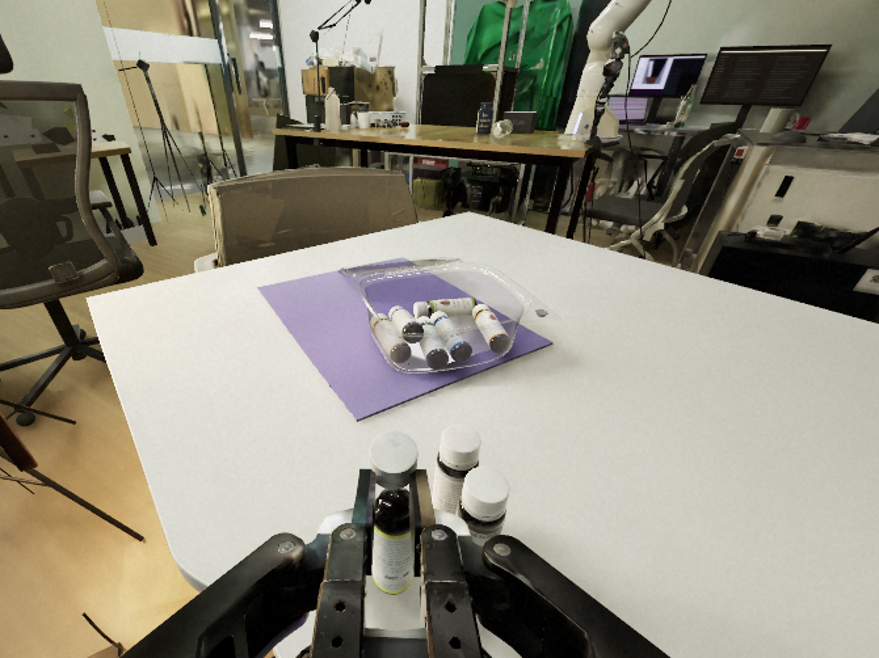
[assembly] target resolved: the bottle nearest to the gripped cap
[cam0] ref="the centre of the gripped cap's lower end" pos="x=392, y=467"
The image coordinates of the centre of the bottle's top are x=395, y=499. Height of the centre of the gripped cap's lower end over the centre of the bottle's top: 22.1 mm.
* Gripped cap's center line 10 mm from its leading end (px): x=393, y=455
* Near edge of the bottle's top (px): x=395, y=514
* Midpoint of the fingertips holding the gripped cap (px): x=392, y=488
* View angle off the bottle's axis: 35.7 degrees
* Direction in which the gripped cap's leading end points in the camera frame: [-0.01, 0.72, 0.69]
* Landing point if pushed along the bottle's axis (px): x=391, y=497
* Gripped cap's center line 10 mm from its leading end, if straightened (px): x=393, y=451
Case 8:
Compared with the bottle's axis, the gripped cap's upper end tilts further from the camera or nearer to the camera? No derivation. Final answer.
Nearer
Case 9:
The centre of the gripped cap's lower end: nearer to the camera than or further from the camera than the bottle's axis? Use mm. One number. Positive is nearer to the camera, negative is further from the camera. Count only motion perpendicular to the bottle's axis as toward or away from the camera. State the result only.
-0.7
